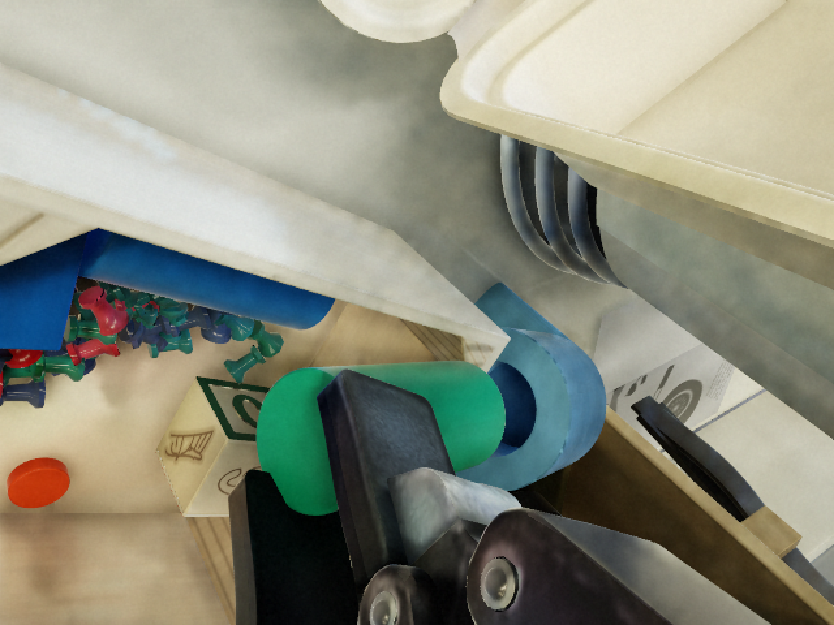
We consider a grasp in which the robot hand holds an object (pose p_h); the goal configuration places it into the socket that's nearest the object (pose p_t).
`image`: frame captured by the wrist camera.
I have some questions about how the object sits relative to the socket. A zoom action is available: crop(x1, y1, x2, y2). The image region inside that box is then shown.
crop(270, 150, 680, 560)
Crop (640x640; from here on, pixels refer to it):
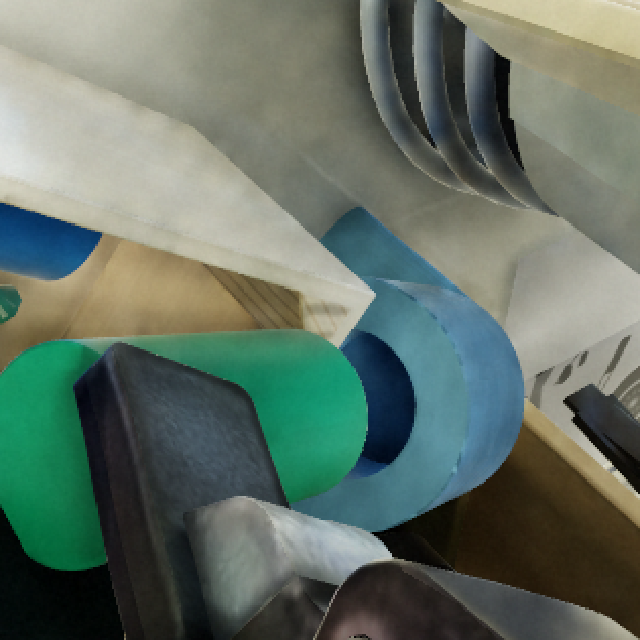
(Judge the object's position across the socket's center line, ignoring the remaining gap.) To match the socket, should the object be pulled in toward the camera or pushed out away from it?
Pushed out
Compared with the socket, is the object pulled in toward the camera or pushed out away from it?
Pulled in
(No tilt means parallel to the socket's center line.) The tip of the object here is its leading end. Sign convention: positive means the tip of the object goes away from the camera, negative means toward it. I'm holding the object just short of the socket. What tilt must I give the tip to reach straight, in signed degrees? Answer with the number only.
6
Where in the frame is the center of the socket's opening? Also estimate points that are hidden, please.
[342, 403]
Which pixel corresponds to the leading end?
[293, 412]
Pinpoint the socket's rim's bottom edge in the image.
[355, 479]
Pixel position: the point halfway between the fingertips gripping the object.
[84, 459]
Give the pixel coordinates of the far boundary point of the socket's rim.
[275, 413]
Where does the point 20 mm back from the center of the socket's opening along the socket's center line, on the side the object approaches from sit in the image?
[301, 409]
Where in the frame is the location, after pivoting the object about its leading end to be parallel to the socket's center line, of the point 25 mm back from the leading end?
[222, 423]
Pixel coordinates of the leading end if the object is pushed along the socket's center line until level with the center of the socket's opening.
[370, 400]
